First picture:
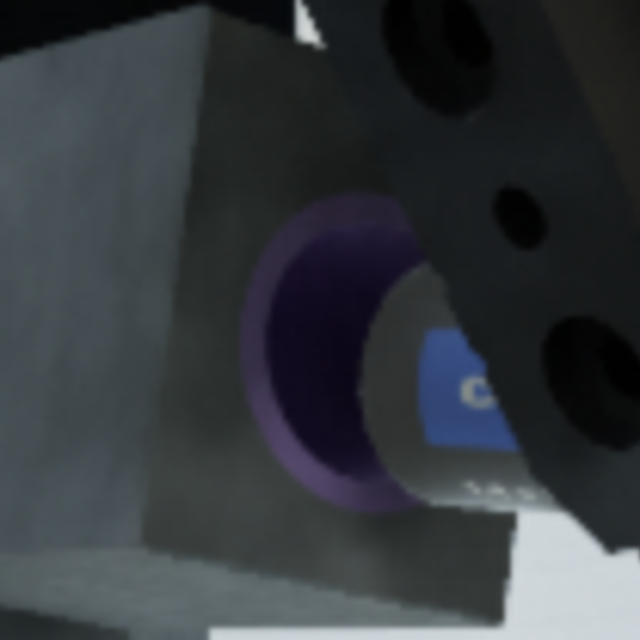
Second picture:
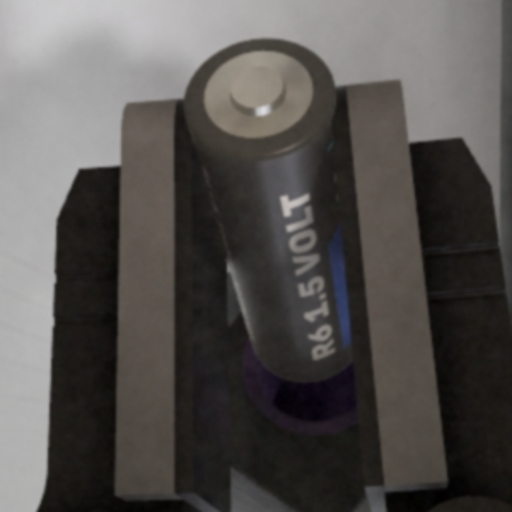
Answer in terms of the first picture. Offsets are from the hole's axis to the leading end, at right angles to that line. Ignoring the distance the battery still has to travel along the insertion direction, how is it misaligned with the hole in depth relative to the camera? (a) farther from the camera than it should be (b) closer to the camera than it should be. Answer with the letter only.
a
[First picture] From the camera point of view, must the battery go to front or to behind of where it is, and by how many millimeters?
To front, 1 mm
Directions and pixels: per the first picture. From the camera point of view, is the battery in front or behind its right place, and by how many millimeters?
Behind, 1 mm
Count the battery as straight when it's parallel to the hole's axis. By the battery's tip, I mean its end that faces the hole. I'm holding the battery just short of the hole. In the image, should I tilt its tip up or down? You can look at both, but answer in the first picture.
Down
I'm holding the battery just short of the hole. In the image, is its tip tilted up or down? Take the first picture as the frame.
Up
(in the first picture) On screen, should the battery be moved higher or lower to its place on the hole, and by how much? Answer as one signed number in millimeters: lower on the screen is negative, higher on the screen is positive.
+2 mm
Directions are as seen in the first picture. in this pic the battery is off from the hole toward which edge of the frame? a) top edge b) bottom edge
b
